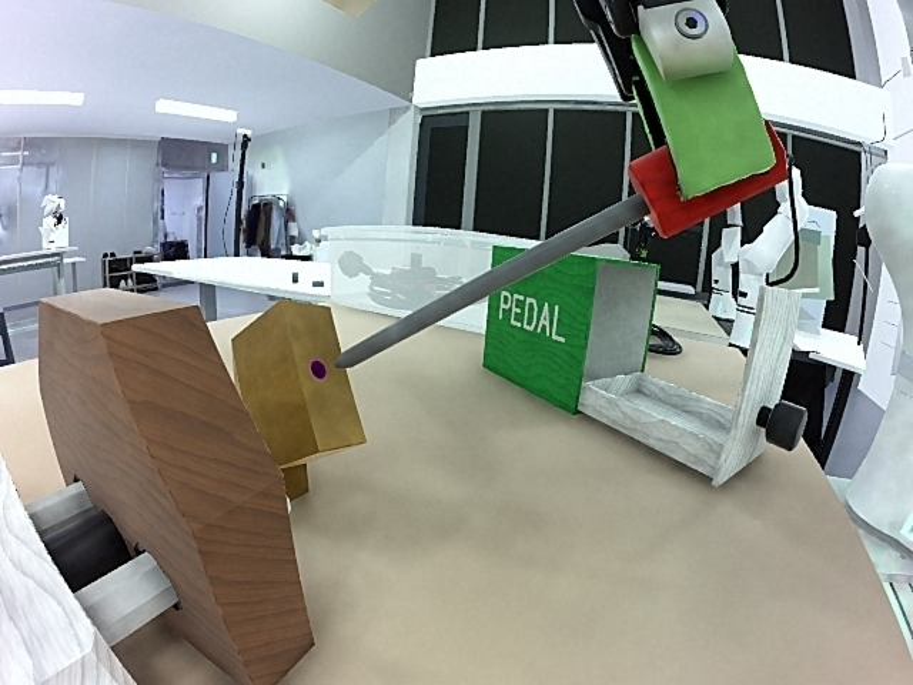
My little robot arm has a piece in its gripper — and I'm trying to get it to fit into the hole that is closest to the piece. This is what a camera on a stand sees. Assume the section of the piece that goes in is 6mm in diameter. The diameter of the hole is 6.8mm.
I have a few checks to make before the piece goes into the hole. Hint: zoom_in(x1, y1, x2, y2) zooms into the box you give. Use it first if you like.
zoom_in(280, 290, 430, 440)
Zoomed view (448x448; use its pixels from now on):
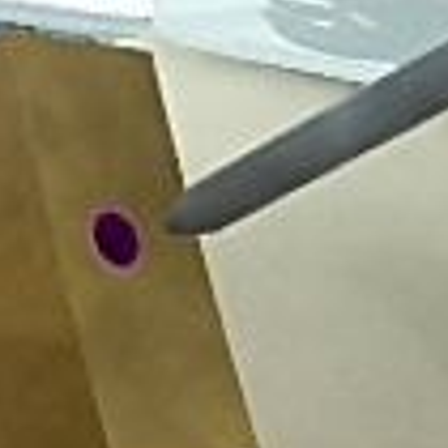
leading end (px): (170, 227)
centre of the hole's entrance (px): (116, 239)
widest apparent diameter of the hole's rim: 60 px
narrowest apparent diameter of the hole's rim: 41 px
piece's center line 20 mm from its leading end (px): (297, 157)
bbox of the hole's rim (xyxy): [93, 211, 138, 267]
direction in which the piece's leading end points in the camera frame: [-0.81, 0.40, 0.42]
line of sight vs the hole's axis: 46°
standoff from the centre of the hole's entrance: 6.3 mm
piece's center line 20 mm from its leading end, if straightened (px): (297, 160)
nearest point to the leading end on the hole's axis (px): (151, 220)
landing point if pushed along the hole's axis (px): (135, 246)
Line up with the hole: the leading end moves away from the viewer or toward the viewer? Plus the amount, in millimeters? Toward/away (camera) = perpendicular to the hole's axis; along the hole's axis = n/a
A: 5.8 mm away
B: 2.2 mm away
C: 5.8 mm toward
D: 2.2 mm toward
D
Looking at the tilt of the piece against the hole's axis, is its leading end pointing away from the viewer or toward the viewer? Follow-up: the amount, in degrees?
1° toward
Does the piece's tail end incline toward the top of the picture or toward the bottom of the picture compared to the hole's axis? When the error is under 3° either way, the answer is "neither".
neither
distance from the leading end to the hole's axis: 2.8 mm
